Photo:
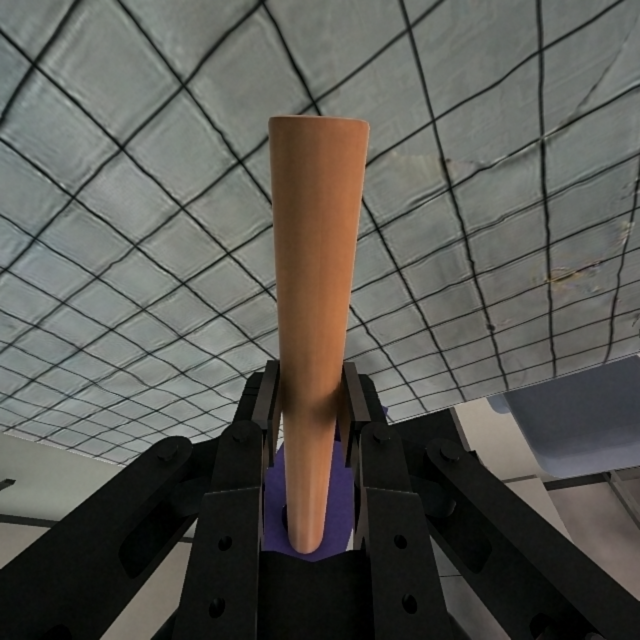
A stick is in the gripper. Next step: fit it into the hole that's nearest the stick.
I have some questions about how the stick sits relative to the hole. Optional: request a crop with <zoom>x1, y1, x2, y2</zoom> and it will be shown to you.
<zoom>230, 440, 380, 590</zoom>
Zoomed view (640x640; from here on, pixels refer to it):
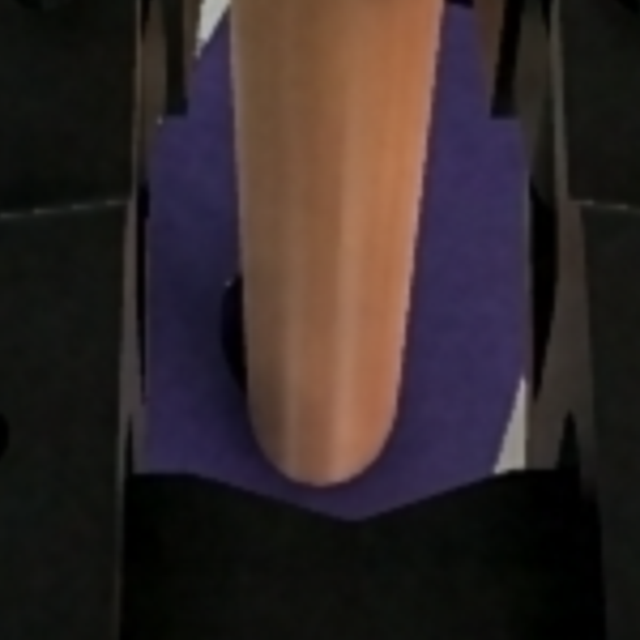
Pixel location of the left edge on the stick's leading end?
[248, 398]
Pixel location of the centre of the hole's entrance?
[302, 318]
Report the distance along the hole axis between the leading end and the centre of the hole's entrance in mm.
Hard to tell when looking along the axis: about 0 to 18 mm. A look from the side would settle it.
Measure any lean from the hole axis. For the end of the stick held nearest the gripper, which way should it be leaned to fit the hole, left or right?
right
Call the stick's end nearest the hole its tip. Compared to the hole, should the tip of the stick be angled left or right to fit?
Left.
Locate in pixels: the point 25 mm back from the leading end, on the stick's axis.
[325, 329]
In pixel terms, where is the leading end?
[322, 396]
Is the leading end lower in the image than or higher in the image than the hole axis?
lower
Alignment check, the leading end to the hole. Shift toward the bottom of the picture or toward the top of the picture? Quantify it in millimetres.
11.3 mm up
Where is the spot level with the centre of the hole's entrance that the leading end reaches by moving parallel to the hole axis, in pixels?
[319, 399]
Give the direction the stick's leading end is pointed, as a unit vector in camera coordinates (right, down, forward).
[-0.04, 0.83, 0.55]
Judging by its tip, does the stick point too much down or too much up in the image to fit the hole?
down
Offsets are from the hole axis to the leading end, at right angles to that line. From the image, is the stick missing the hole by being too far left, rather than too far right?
No
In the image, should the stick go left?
Yes
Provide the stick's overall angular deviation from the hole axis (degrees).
15
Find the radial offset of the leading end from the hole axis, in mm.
11.8
